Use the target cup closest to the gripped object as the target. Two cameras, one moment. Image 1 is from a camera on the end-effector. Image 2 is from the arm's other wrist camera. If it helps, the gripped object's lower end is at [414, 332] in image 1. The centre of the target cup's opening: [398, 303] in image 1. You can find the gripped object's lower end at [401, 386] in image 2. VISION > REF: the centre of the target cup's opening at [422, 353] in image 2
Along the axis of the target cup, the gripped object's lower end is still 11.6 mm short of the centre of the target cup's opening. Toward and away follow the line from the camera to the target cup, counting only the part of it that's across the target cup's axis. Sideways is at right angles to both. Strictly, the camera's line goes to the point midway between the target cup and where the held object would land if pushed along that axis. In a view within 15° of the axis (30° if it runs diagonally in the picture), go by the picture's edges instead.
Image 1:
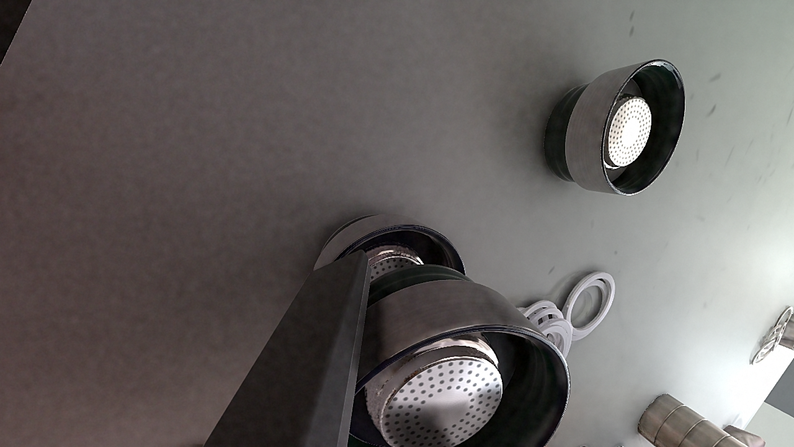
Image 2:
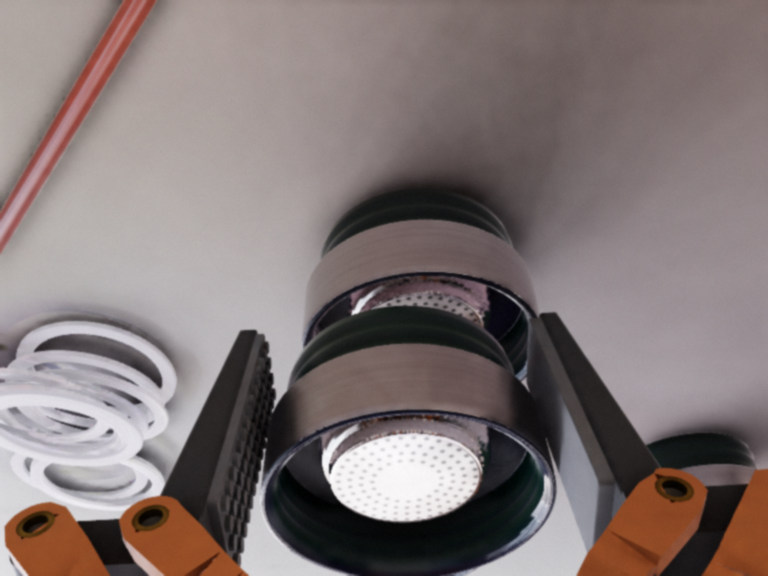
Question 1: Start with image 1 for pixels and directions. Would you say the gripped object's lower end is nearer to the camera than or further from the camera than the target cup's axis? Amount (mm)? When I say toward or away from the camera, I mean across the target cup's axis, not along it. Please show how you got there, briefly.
Image 1: leading end at [414, 332], target cup at [398, 303]
Image 2: leading end at [401, 386], target cup at [422, 353]
Let g be the gap along the axis, d the offset away from image 1's camera, and s the offset to the right in image 1
s ≈ -1.3 mm
In image 1 it looks 12.2 mm out along the axis: 0.63 g + 0.78 d + 0.01 s = 12.2
In image 2 it looks 8.5 mm out along the axis: 0.81 g - 0.02 d + 0.58 s = 8.5
Solving: g = 11.6 mm, d = 6.3 mm
So: Further, 6.3 mm
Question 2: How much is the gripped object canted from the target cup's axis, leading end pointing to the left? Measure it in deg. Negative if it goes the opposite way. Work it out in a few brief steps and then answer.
Leading end at [414, 332]
30 mm back along its center line: [444, 409]
If it were straight, that would be at [458, 400]
The difference has a component of 16.8 px to the left
At about 3.68 px/mm, that's 16.8 / 3.68 = 4.6 mm
Its rear end leans asin(4.6 / 30) = 9° that way, so its leading end points to the right
So: -9
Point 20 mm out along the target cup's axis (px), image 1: [419, 334]
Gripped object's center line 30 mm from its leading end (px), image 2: [407, 480]
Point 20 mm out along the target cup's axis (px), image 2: [426, 415]
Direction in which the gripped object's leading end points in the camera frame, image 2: [-0.03, -0.64, 0.77]
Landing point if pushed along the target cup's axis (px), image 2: [399, 351]
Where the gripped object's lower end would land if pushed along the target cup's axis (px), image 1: [402, 315]
